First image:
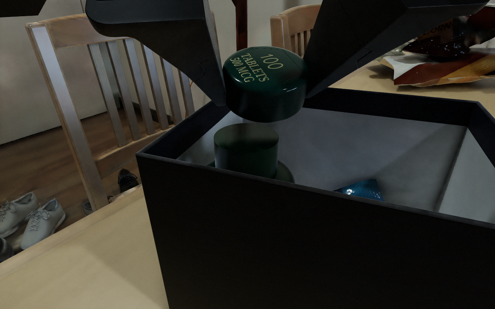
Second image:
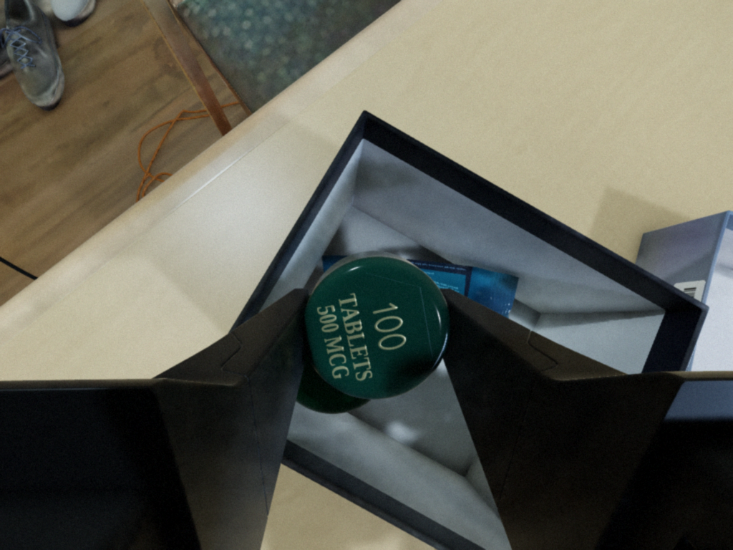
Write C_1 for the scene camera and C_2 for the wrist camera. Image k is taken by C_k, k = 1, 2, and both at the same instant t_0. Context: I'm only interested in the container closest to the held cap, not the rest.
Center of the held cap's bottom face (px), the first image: (264, 97)
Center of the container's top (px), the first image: (246, 136)
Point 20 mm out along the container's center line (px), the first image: (246, 95)
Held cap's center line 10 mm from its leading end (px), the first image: (265, 80)
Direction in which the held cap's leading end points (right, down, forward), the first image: [-0.01, 0.68, 0.74]
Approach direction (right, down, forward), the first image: [0.00, 0.86, 0.50]
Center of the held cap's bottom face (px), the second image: (372, 313)
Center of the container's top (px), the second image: (335, 357)
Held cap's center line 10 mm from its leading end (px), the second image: (375, 323)
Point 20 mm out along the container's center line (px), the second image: (336, 365)
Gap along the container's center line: 13.6 mm
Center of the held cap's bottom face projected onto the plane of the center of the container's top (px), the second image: (368, 313)
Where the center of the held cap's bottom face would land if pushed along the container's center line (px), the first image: (263, 122)
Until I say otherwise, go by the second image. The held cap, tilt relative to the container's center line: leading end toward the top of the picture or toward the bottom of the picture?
Up
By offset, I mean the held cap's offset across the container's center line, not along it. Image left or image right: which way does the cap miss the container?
Image right
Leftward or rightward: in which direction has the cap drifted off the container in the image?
Rightward
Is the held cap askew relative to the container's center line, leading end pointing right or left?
Right
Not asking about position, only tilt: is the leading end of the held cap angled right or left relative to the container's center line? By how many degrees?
2° right
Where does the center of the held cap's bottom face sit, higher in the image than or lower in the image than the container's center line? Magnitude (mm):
14.9 mm higher
